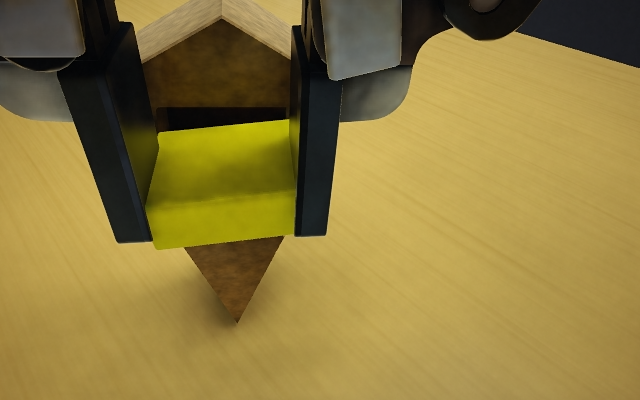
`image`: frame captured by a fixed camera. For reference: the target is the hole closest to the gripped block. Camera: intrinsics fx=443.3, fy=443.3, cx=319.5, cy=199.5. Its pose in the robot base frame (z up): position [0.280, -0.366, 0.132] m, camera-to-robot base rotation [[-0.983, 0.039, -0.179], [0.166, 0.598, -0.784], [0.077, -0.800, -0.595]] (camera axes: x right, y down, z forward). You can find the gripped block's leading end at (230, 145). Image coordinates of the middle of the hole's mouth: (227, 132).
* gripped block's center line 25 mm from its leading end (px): (227, 215)
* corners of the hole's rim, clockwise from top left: (155, 107), (293, 107), (291, 154), (162, 156)
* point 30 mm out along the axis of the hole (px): (228, 203)
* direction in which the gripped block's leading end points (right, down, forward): [-0.13, -0.66, 0.74]
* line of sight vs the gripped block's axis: 34°
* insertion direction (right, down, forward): [-0.17, -0.60, 0.78]
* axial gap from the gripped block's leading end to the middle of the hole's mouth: 5.4 mm
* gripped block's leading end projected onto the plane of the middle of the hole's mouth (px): (230, 135)

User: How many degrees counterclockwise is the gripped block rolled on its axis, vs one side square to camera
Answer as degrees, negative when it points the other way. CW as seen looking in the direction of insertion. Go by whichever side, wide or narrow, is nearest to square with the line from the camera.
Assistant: 12

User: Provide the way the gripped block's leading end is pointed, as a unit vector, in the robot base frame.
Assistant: [-0.03, -1.00, 0.08]

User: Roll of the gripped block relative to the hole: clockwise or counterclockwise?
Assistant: counterclockwise

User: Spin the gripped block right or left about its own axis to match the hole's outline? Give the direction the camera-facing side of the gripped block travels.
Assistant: right

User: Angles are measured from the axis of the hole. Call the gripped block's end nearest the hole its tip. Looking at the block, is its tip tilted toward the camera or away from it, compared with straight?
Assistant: toward

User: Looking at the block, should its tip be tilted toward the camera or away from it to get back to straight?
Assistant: away

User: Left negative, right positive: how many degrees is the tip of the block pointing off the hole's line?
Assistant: 2°

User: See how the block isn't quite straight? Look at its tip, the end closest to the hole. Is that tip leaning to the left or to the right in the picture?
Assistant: Right

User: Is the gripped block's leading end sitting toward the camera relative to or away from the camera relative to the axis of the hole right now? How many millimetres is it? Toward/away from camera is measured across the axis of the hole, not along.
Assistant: away, 0.8 mm

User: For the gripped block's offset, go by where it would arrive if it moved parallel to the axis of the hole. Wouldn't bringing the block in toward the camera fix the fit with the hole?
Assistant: Yes

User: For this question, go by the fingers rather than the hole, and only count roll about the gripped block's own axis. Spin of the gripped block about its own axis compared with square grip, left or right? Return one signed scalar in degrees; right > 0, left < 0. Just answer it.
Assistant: -6

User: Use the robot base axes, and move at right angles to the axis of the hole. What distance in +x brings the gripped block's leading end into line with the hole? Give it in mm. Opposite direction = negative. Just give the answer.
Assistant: 0.6

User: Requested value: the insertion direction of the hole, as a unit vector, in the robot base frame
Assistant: [0.00, -1.00, 0.00]

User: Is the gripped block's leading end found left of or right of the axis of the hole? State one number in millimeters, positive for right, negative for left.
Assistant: 0.6
